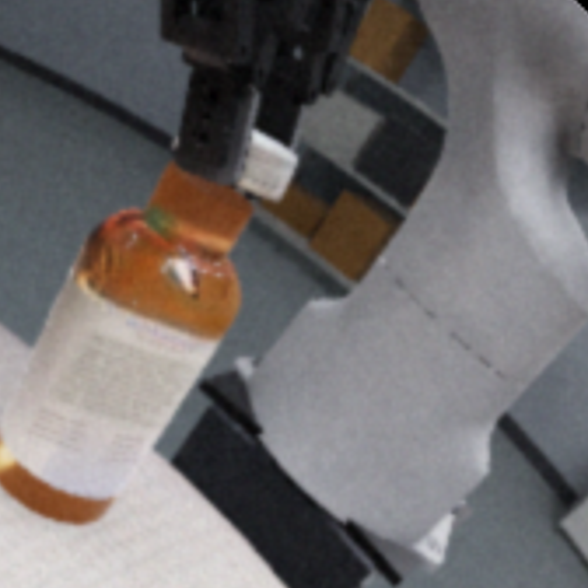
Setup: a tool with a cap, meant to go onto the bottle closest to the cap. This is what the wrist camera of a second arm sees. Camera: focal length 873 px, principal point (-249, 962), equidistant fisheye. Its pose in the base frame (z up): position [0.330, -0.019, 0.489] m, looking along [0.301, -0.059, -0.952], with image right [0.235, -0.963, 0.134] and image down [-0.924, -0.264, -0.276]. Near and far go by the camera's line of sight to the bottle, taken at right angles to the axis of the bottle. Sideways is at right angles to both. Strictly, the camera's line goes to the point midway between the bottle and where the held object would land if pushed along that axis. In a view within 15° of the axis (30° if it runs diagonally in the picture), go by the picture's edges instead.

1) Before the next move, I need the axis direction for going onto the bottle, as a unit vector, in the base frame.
[0.00, 0.00, -1.00]
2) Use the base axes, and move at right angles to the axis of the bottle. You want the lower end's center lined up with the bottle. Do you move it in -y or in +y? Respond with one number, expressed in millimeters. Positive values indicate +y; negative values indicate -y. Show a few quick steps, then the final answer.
Move right ≈ -2.3 mm, along [-0.27, -0.96, 0.00]
Move away from the camera ≈ 2.7 mm, along [0.96, -0.27, 0.00]
y: -2.3 × -0.96 + 2.7 × -0.27 = 1.5 mm
So: 1.5
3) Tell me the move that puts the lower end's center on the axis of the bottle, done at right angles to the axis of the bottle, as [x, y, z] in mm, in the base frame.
[3.2, 1.5, 0.0]
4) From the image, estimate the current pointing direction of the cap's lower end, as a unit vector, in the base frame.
[-0.06, -0.06, -1.00]
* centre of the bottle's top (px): (211, 185)
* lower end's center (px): (226, 172)
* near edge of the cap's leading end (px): (222, 180)
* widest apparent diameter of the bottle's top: 98 px
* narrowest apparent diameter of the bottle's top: 18 px
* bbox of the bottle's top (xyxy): [168, 161, 254, 212]
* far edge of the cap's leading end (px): (230, 165)
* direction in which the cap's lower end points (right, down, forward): [-0.09, 0.34, 0.94]
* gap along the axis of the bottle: 8.5 mm
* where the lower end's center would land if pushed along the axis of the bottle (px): (217, 190)
